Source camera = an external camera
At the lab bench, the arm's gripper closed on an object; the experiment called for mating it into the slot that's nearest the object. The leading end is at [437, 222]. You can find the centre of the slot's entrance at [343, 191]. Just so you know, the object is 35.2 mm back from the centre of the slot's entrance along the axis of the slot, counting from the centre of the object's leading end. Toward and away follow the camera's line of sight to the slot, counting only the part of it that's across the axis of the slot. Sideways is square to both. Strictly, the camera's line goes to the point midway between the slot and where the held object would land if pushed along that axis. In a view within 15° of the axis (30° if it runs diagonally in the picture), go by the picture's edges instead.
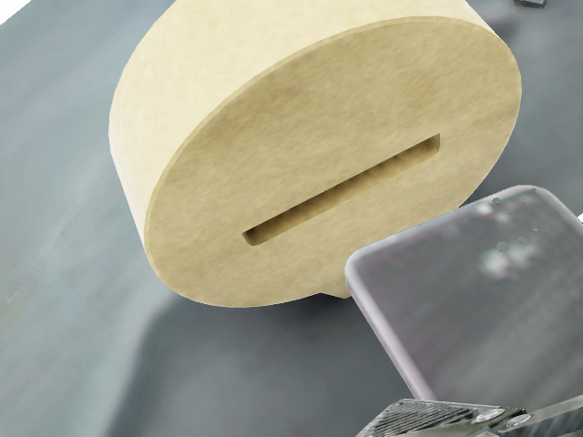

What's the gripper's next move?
Tilt the object's back end 4° left and 7° farther from the camera, pivoting on its leading end. Roll it 12° counterclockwise, as seen from its back end. Shift the object 22.5 mm left and 7.3 mm farther from the camera. Then push it straight in.
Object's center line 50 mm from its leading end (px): [529, 337]
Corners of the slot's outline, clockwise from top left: [240, 233], [439, 132], [440, 152], [250, 249]
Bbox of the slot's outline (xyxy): [240, 132, 440, 249]
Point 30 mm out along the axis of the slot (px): [379, 252]
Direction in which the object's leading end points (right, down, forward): [-0.39, -0.66, 0.64]
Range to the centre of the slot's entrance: 24.7 cm
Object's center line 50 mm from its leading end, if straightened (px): [523, 348]
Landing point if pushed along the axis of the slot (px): [388, 151]
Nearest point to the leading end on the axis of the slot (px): [386, 264]
